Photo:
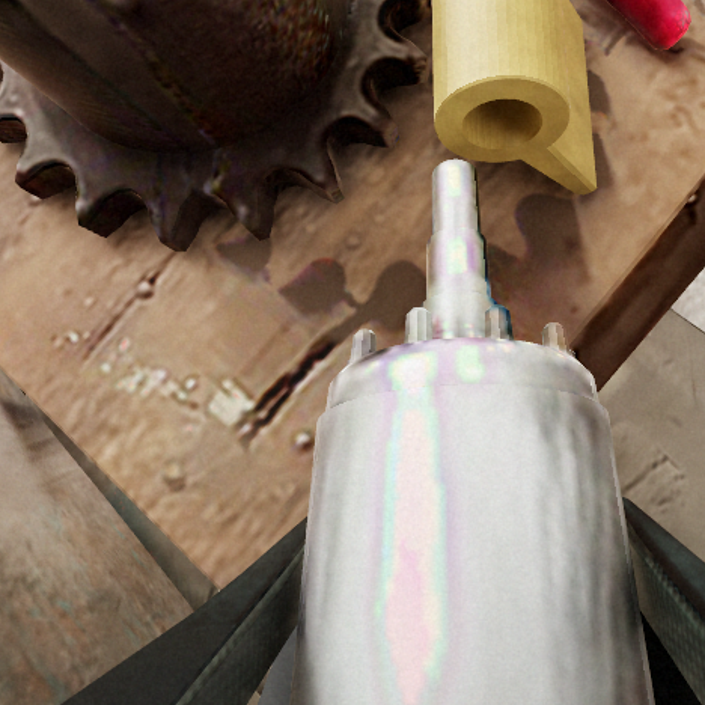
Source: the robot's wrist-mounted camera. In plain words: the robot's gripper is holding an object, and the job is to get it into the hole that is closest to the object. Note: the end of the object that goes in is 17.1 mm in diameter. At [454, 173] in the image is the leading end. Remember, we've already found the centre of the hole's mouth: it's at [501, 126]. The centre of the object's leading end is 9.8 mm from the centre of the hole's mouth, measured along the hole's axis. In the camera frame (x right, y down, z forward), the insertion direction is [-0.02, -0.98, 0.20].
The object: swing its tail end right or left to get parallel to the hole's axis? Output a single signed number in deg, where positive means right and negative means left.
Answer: -1
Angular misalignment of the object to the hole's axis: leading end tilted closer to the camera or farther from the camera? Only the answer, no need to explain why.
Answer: Farther
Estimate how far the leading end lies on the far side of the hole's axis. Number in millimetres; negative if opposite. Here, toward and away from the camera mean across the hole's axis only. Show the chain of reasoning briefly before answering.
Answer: Leading end at [454, 173], hole at [501, 126]
Gap along the axis ≈ 9.8 mm
Pushed straight in, it lands at [454, 138]
Its miss has a component of 9.1 px farther from the camera
Scale that way ≈ 2.47 px/mm
Offset = 9.1 / 2.47 = 3.7 mm
Answer: 3.7
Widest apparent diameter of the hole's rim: 82 px
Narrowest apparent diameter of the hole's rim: 49 px
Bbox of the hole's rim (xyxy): [461, 98, 542, 149]
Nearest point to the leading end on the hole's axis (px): [503, 162]
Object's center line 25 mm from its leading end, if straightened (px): [457, 270]
